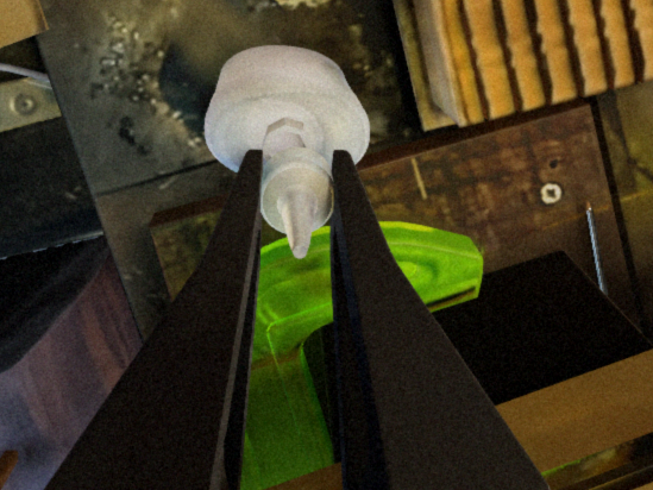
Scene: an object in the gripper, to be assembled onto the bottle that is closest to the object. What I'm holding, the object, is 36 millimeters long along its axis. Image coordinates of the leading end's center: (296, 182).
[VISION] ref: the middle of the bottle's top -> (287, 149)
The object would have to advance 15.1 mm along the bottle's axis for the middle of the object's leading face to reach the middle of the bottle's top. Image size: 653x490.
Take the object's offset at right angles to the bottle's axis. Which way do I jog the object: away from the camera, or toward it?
toward
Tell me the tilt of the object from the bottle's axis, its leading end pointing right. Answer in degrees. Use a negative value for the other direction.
1
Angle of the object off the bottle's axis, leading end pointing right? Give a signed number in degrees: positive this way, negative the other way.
1
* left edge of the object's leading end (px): (259, 185)
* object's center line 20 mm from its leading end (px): (298, 217)
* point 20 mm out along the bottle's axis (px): (288, 177)
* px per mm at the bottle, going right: 4.1
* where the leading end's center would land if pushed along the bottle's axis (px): (294, 160)
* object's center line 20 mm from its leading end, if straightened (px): (299, 218)
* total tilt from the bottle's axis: 1°
